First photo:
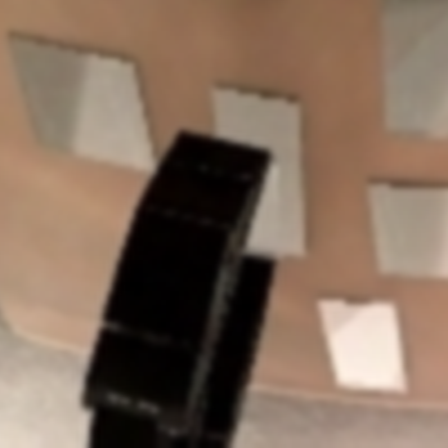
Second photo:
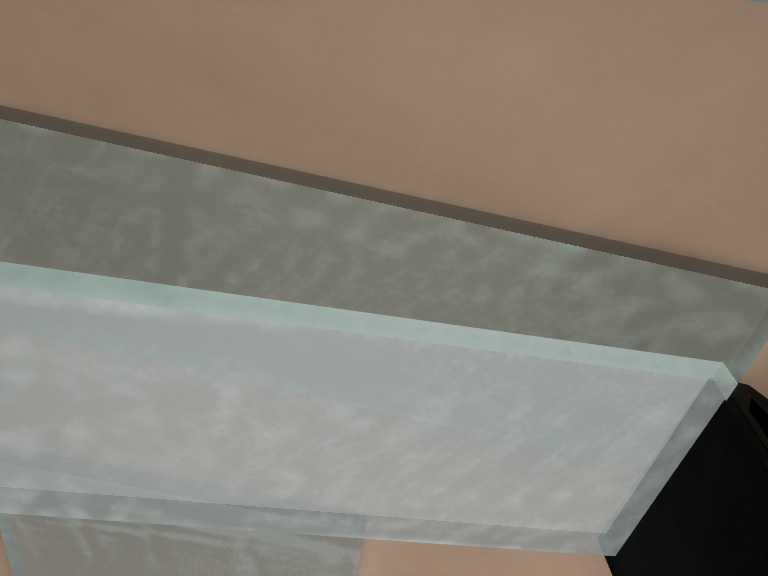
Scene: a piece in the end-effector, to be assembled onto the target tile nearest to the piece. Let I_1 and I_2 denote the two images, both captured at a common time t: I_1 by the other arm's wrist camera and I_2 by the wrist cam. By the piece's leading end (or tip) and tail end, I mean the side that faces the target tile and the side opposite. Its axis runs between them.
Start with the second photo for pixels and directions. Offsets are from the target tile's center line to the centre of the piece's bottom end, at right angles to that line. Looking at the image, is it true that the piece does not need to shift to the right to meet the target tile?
No
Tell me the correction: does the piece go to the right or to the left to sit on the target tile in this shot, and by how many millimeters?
To the right, 1 millimeter
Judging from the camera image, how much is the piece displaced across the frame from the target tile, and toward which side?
1 mm toward the left
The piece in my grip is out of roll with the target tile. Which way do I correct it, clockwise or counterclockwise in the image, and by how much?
Counterclockwise, by 3.7°.
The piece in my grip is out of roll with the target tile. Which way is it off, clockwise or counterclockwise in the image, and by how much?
Clockwise, by 3.7°.
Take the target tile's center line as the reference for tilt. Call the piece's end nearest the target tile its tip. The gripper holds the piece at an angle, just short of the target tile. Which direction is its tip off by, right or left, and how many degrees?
Left, 12.8 degrees
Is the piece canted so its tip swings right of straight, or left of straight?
Left
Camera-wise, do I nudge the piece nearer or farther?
nearer
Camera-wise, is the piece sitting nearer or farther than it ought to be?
farther
